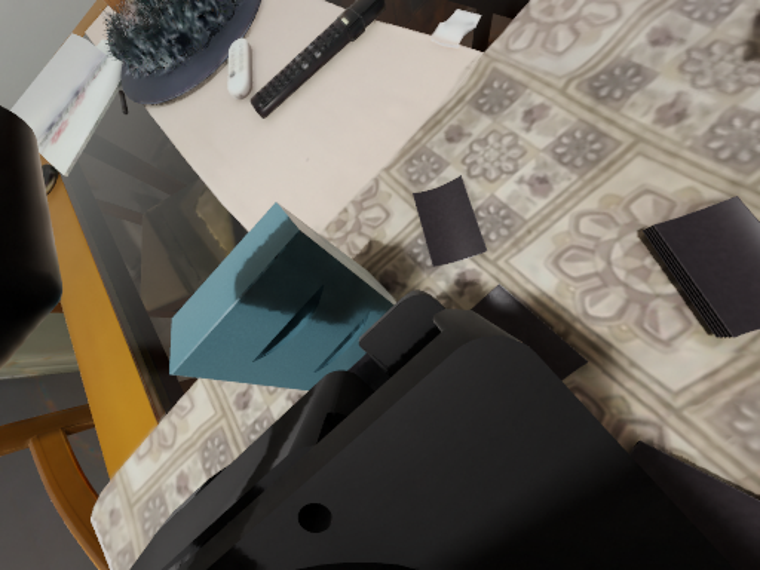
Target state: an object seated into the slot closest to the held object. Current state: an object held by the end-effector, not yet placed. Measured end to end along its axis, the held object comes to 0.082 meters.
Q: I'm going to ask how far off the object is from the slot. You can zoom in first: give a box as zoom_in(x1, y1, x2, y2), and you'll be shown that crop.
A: zoom_in(270, 250, 420, 400)
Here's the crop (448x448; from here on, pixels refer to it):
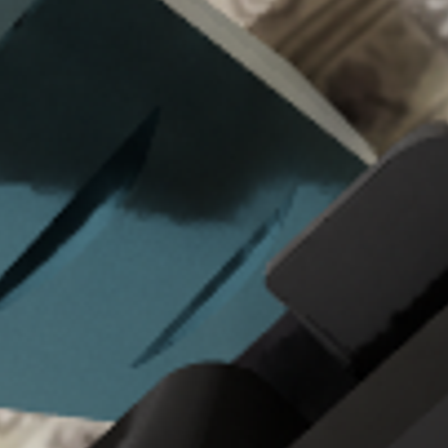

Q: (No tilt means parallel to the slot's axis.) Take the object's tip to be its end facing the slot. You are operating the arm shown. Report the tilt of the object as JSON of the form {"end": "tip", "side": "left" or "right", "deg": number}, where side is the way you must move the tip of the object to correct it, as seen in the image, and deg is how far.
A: {"end": "tip", "side": "right", "deg": 2}

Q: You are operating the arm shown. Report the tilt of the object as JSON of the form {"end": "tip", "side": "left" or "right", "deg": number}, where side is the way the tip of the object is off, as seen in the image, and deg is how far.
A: {"end": "tip", "side": "left", "deg": 2}

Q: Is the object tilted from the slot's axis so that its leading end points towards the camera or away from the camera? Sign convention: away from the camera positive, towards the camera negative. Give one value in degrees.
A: -7

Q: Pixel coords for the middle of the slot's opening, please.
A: (223, 286)

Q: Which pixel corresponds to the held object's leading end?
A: (282, 304)

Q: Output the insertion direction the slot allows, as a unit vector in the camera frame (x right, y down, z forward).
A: [-0.54, -0.53, 0.65]

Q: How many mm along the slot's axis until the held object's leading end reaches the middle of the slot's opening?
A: 13.2 mm

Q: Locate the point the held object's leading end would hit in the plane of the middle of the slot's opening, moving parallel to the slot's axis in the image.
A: (252, 261)

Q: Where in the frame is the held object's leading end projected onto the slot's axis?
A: (252, 331)

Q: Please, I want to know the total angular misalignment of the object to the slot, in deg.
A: 7
